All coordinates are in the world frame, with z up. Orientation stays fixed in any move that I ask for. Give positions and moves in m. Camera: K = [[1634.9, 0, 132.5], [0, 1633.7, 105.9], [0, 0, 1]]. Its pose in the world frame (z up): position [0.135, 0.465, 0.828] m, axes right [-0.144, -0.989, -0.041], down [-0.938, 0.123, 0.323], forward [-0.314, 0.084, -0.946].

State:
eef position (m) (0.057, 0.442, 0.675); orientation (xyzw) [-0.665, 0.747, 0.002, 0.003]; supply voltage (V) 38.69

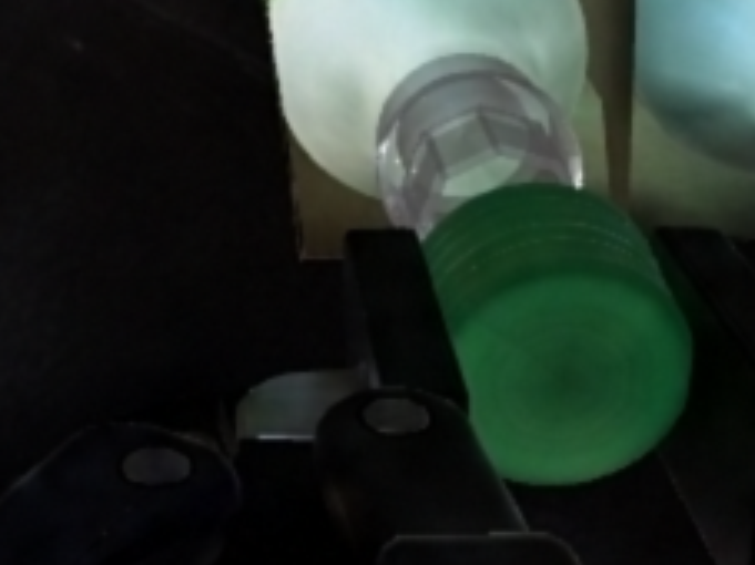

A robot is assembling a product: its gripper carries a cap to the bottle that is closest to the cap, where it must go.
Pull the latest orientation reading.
[-0.665, 0.747, 0.002, 0.003]

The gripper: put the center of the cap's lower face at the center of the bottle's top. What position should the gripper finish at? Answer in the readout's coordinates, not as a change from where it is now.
(0.054, 0.441, 0.654)
